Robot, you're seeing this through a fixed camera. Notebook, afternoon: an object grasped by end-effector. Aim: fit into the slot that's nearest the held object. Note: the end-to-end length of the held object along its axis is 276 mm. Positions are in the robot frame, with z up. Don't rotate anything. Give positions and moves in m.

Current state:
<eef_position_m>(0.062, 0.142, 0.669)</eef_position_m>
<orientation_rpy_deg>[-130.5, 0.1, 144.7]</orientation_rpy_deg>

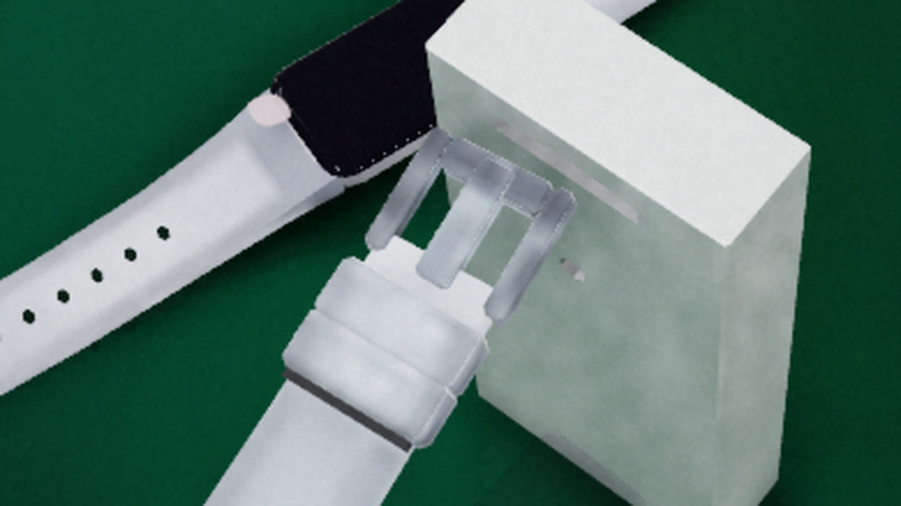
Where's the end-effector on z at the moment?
0.669 m

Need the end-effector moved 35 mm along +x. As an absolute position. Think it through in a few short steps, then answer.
Now at (0.062, 0.142, 0.669)
Move by (0.035, 0.000, 0.000)
x: 0.062 + 0.035 = 0.097
y: 0.142 + 0.000 = 0.142
z: 0.669 + 0.000 = 0.669
Answer: (0.097, 0.142, 0.669)
